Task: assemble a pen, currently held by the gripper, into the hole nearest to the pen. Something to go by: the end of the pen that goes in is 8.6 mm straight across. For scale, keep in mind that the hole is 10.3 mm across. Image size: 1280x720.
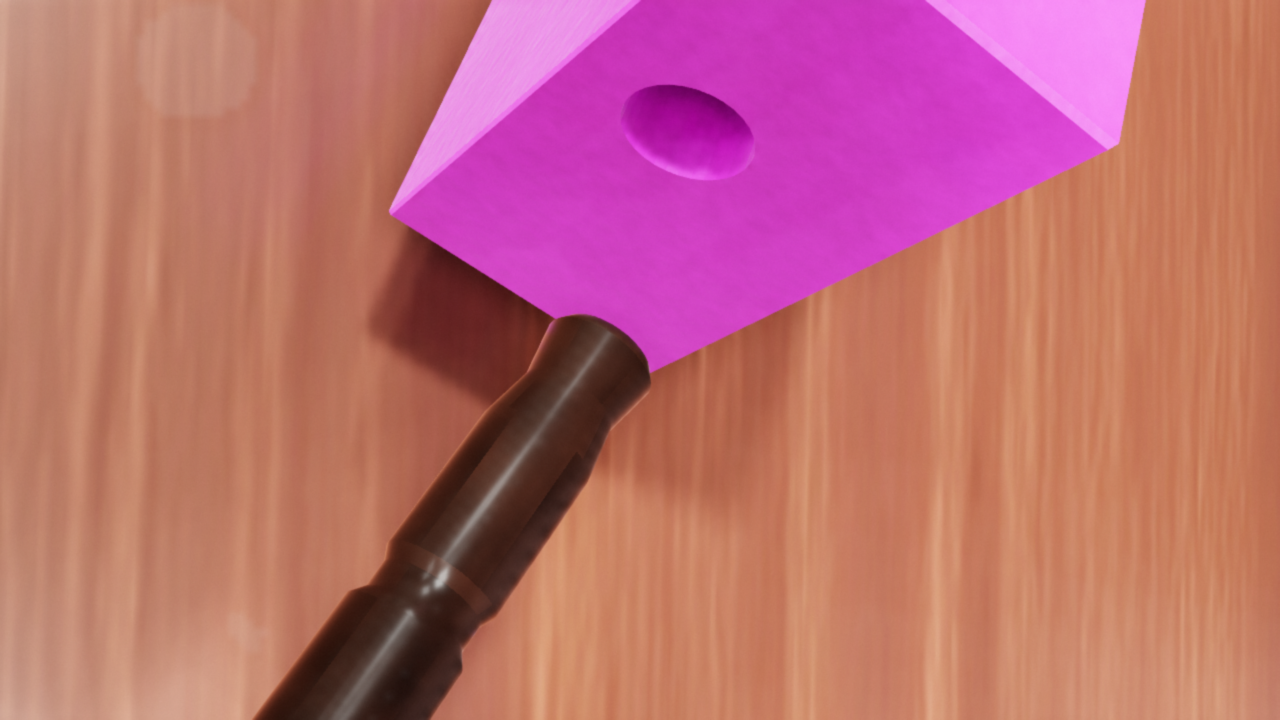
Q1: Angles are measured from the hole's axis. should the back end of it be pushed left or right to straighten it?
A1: right
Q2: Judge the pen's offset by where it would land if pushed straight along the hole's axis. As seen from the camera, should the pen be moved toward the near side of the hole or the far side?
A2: near
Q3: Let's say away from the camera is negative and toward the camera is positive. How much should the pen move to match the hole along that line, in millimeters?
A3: +1.8 mm
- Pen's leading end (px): [606, 348]
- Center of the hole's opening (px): [687, 134]
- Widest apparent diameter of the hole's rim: 140 px
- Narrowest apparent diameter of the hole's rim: 87 px
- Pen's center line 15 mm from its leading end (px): [485, 518]
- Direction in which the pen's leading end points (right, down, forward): [0.50, -0.73, 0.46]
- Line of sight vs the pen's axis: 63°
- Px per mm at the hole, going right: 13.6
